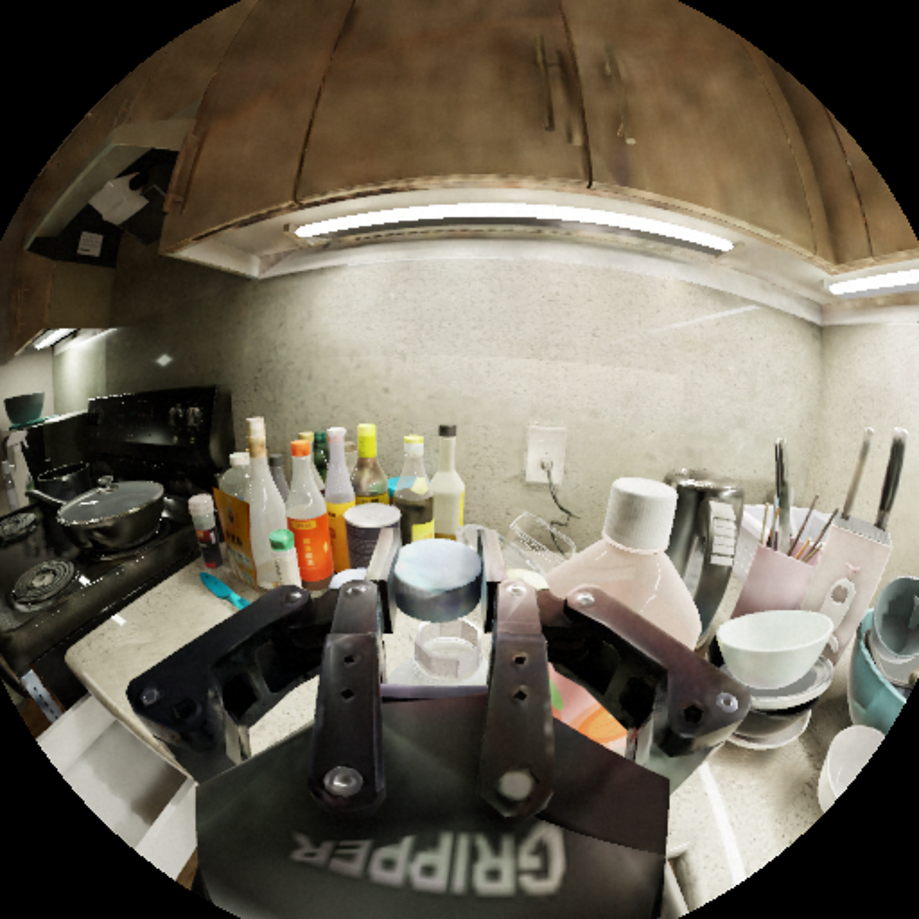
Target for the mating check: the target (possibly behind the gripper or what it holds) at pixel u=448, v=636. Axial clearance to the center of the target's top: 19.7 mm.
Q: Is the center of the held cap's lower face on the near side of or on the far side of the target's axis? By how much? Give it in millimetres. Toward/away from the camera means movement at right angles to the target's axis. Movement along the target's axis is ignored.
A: 2 mm to the far side
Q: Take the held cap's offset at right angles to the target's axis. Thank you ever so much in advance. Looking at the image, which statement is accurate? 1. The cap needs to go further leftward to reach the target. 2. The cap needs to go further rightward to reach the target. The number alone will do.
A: 2
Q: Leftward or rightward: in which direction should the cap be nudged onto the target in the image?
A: Rightward
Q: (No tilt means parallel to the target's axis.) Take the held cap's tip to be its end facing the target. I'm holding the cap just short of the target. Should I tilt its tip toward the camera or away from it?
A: Toward the camera.
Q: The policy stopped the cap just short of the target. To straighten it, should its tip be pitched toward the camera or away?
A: Its tip should be pitched toward the camera.
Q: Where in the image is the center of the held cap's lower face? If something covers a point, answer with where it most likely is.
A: [436, 592]
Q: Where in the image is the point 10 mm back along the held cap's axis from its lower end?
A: [436, 571]
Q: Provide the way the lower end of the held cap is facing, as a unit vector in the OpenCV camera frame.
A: [-0.03, 0.95, 0.31]
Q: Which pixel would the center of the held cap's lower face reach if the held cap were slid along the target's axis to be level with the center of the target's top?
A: [436, 632]
